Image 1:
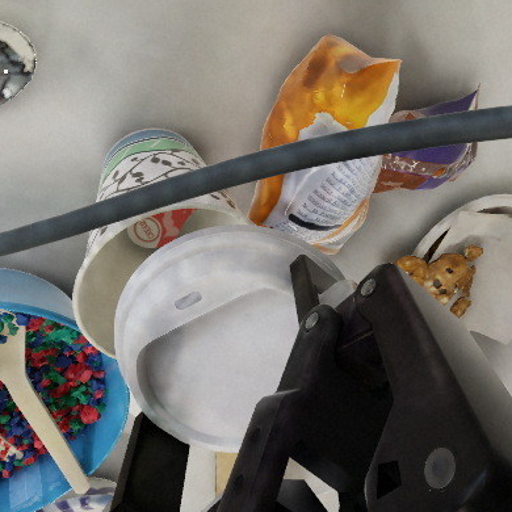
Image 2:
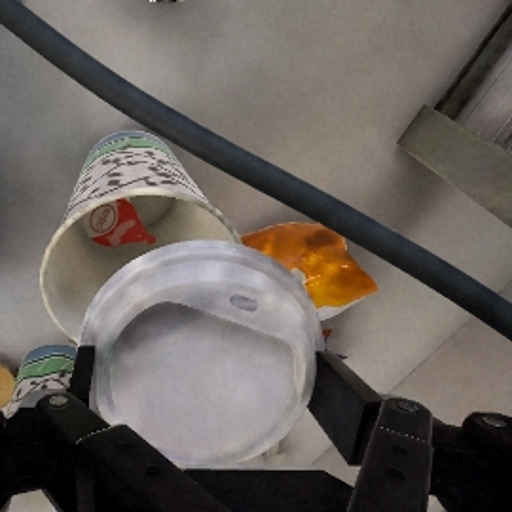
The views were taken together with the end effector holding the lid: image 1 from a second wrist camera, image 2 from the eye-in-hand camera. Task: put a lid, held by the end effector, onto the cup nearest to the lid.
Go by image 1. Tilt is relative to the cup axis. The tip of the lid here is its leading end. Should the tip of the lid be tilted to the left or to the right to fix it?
The tip should be tilted to the left.
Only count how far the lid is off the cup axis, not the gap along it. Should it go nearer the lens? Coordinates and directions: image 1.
No
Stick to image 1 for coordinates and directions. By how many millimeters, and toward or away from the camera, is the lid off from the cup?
6.2 mm toward the camera.
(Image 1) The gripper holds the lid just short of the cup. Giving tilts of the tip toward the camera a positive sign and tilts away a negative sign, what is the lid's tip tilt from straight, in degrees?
-11°
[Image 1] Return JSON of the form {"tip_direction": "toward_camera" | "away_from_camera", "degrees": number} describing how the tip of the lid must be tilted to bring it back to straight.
{"tip_direction": "toward_camera", "degrees": 11}
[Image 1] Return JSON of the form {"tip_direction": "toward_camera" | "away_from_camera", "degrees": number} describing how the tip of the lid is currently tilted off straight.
{"tip_direction": "away_from_camera", "degrees": 11}
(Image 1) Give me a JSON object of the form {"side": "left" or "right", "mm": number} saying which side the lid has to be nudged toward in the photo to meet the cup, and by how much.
{"side": "left", "mm": 17.0}
